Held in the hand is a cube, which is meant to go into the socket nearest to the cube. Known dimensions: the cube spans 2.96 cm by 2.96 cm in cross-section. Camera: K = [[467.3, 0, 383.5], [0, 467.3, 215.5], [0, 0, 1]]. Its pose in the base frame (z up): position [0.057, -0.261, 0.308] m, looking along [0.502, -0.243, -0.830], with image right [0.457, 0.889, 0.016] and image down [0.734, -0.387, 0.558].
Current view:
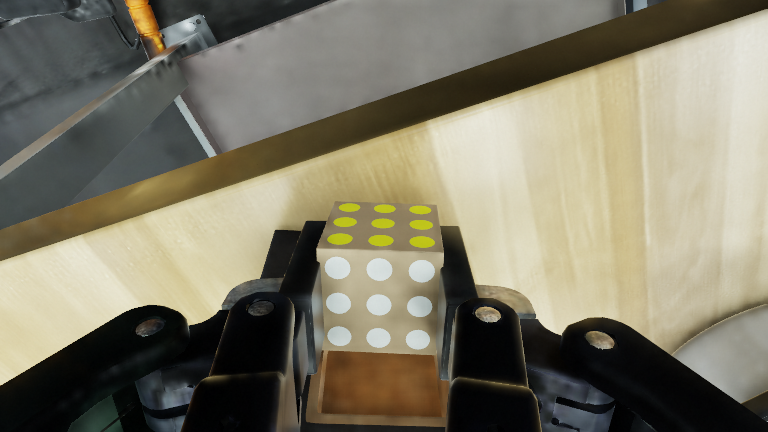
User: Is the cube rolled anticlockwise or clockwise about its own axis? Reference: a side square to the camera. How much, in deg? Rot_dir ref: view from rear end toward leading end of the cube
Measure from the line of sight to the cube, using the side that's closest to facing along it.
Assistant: clockwise, 2 deg
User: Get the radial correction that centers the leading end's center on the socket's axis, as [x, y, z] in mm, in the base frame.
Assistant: [0.9, 1.4, 8.5]
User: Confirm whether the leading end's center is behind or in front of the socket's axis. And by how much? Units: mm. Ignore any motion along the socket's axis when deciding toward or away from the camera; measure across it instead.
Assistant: behind, 8.3 mm
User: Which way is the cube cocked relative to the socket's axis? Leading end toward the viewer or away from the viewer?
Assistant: toward
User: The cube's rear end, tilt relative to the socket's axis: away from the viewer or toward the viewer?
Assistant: away
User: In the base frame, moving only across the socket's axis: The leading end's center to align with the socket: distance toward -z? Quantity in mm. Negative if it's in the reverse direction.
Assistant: -8.5
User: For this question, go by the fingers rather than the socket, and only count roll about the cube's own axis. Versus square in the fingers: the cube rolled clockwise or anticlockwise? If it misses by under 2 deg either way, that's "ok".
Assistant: ok
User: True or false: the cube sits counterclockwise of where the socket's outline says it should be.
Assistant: False.
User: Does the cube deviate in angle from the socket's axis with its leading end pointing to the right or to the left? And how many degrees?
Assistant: right, 4 deg
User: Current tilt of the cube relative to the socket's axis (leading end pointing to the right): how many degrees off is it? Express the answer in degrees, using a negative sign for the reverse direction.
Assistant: 4
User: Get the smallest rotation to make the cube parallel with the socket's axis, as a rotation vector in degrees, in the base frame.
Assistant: [5, 9, -3]
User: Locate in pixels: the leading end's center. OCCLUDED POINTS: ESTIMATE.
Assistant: (381, 319)
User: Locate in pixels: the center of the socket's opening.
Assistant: (386, 358)
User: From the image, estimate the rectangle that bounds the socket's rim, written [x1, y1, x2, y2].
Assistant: [316, 309, 457, 417]
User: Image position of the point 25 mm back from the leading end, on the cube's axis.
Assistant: (382, 239)
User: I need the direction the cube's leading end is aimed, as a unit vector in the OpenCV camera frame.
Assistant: [-0.02, 0.92, 0.40]
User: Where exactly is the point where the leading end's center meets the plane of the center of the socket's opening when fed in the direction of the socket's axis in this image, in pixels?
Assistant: (379, 334)
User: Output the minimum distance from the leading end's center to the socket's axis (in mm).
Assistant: 8.7 mm
